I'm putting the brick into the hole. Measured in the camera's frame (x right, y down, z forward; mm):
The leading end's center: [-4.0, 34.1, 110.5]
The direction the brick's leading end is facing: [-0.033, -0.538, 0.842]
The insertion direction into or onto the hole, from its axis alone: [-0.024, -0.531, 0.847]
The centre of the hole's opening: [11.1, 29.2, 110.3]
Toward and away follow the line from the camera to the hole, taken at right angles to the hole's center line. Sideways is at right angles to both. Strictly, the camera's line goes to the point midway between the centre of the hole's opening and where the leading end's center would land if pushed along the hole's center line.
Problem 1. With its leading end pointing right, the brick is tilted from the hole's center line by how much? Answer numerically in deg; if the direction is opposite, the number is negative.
0
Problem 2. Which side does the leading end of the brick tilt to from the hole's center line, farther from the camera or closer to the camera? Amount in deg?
1° closer
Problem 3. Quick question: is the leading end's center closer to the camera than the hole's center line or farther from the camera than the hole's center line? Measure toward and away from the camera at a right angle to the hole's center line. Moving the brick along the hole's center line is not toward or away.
farther
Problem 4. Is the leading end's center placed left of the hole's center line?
yes
